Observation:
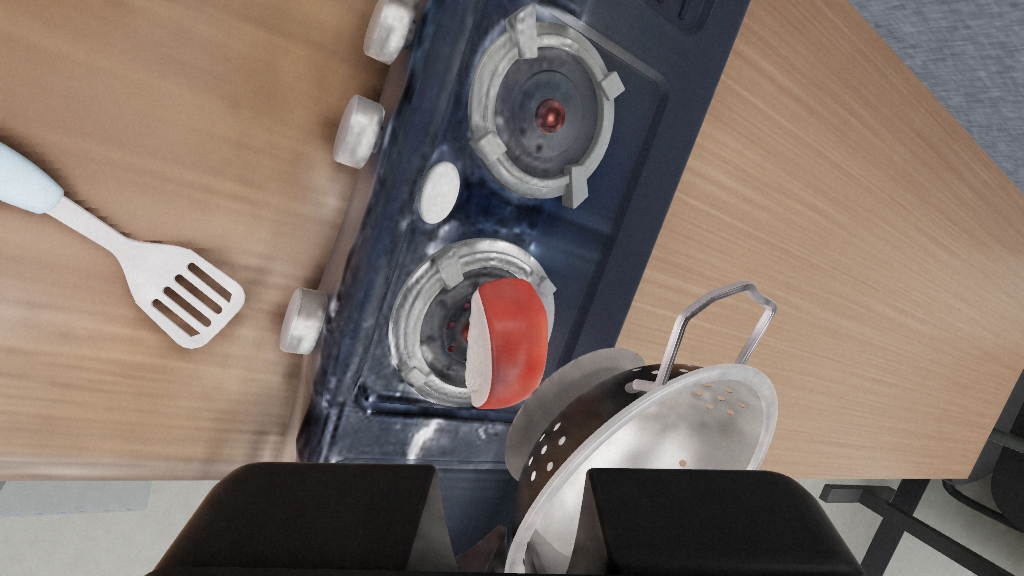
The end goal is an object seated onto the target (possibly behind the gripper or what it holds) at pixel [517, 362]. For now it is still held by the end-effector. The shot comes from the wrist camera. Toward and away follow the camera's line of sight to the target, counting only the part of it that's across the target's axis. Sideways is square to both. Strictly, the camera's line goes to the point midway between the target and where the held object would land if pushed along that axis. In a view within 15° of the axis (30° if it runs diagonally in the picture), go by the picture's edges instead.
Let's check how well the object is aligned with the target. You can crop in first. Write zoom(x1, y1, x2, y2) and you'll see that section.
zoom(430, 290, 690, 550)
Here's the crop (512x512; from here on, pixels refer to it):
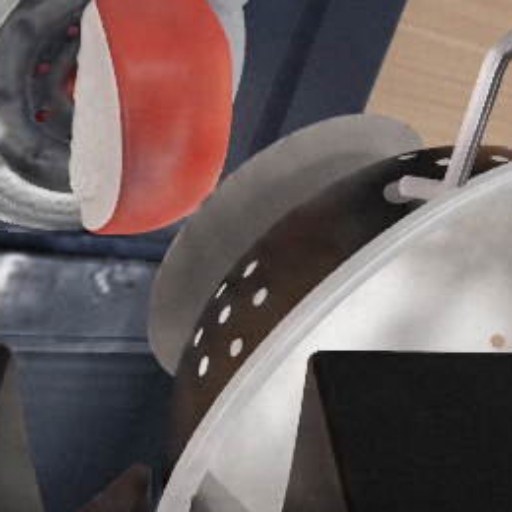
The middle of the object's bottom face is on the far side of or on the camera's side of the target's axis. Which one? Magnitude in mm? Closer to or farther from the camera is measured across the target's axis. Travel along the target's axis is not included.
5.5 mm to the far side
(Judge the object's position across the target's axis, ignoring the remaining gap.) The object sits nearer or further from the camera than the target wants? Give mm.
Further, 5.5 mm.
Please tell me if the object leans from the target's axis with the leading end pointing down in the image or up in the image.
Up
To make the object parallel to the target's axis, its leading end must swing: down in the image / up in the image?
Down
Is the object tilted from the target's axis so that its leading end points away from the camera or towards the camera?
Towards
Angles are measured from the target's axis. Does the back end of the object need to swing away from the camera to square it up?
No
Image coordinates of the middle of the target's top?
(172, 142)
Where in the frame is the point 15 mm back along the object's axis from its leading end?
(348, 314)
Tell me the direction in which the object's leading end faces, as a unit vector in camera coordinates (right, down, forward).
[-0.47, -0.47, 0.75]
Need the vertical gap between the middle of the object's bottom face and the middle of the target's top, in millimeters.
40.2
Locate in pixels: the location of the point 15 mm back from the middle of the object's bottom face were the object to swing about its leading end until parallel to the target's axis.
(349, 300)
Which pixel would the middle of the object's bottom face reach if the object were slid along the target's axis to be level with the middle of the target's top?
(186, 159)
